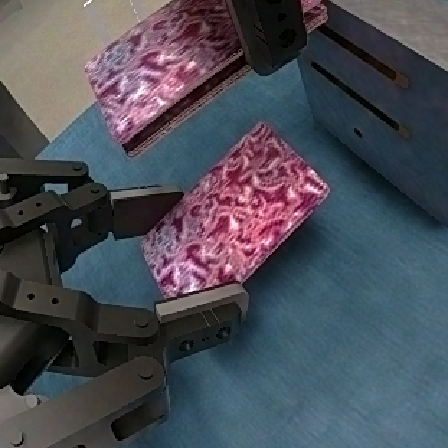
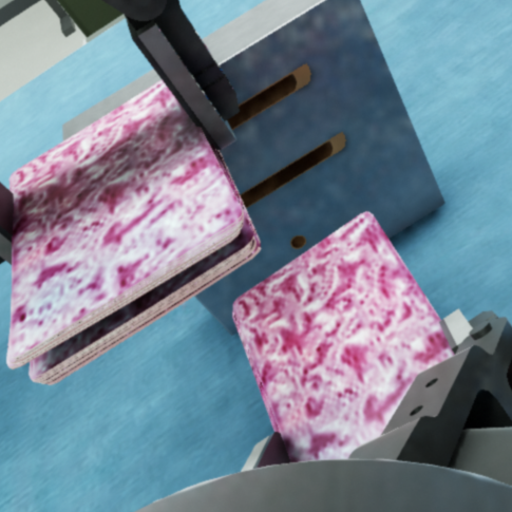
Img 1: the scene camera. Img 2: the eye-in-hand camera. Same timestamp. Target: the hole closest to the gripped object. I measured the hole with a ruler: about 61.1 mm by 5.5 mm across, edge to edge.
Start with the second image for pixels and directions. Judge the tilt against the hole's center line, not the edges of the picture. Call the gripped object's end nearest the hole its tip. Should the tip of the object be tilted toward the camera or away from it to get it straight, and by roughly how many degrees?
Away from the camera, 10°
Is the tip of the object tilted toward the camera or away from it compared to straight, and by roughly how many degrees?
Toward the camera, 10°
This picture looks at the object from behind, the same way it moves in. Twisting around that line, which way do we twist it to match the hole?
Clockwise.
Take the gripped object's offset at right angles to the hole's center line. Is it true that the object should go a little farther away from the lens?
No
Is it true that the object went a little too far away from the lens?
Yes
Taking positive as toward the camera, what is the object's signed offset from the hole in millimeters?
-9.8 mm
